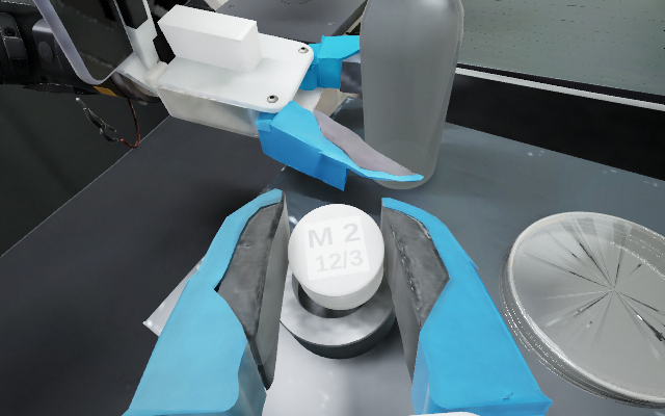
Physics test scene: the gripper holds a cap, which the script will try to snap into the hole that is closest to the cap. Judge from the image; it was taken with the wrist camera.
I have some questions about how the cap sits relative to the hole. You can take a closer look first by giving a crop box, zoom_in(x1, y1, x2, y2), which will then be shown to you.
zoom_in(230, 220, 400, 390)
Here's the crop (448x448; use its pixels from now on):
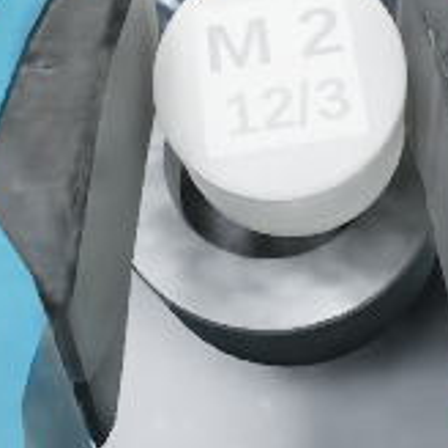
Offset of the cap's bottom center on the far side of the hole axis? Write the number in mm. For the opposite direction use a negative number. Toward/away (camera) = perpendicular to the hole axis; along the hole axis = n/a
-2
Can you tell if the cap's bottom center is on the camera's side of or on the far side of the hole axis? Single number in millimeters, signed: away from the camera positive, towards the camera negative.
-2
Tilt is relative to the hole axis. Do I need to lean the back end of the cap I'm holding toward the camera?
No.
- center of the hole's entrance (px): x=271, y=145
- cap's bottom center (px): x=291, y=118
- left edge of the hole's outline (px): x=164, y=177
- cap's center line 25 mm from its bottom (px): x=278, y=72
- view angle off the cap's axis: 17°
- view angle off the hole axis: 24°
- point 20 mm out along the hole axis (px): x=257, y=100
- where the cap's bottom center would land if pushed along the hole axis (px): x=298, y=146
